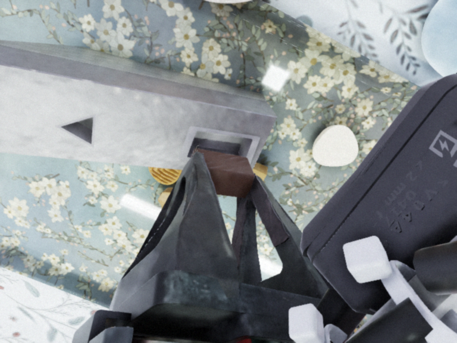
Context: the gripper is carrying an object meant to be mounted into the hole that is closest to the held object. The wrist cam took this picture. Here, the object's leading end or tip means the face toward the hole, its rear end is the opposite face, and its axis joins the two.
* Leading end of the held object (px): [217, 162]
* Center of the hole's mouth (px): [221, 148]
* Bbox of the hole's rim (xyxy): [187, 130, 254, 163]
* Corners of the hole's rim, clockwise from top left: [195, 130], [254, 139], [243, 163], [187, 157]
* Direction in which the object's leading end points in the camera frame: [-0.17, -0.57, 0.80]
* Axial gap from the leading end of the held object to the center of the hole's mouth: 0.0109 m
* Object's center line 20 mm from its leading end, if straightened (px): [225, 185]
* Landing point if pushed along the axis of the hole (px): [213, 151]

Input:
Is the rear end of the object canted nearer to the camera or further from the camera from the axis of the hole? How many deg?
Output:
Nearer, 7°

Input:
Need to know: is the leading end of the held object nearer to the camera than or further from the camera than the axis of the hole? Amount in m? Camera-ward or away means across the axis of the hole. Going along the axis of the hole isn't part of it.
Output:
Further, 0.0002 m

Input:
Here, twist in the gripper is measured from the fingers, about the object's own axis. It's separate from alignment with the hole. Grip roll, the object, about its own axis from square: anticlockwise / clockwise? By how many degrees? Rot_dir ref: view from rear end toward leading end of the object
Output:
Anticlockwise, 14°

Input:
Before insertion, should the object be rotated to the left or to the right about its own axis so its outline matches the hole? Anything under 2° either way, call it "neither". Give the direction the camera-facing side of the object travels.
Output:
neither
